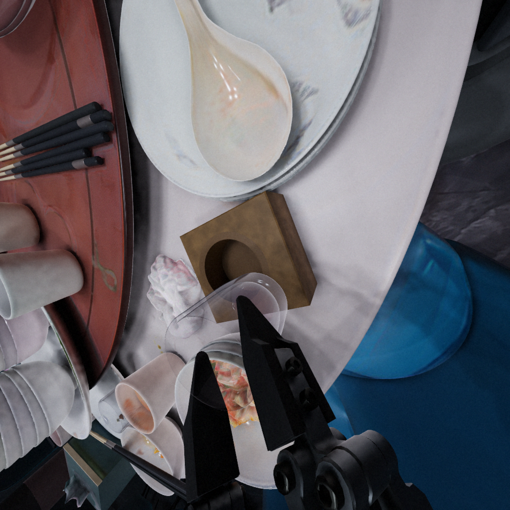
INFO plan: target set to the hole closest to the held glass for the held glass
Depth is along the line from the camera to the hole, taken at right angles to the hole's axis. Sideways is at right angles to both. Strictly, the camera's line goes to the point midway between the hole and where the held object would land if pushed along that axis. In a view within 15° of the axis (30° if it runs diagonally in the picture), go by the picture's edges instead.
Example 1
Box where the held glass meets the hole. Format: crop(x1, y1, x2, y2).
crop(160, 190, 390, 420)
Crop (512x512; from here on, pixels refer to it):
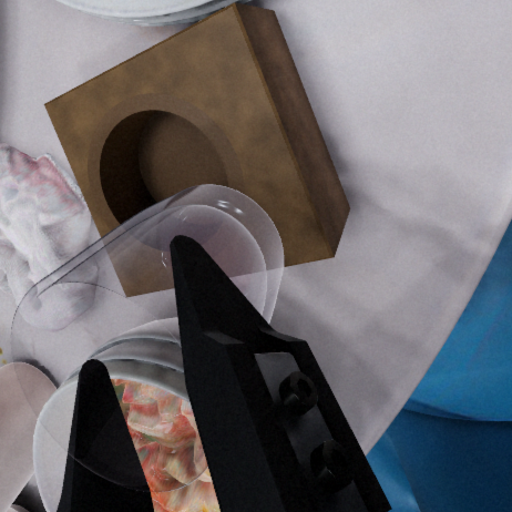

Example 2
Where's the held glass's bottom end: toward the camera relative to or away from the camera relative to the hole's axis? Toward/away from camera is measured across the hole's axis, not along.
Toward

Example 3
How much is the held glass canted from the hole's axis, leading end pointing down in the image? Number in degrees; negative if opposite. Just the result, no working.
-1
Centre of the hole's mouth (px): (159, 183)
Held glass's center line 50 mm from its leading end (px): (147, 334)
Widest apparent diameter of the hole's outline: 149 px
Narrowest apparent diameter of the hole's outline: 121 px
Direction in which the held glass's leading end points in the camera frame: [0.38, -0.23, 0.89]

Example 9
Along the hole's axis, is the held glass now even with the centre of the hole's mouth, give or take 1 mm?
Yes
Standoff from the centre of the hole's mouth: 1 mm
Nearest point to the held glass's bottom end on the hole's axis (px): (158, 184)
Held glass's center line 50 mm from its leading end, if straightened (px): (143, 331)
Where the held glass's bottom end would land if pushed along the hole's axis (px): (219, 246)
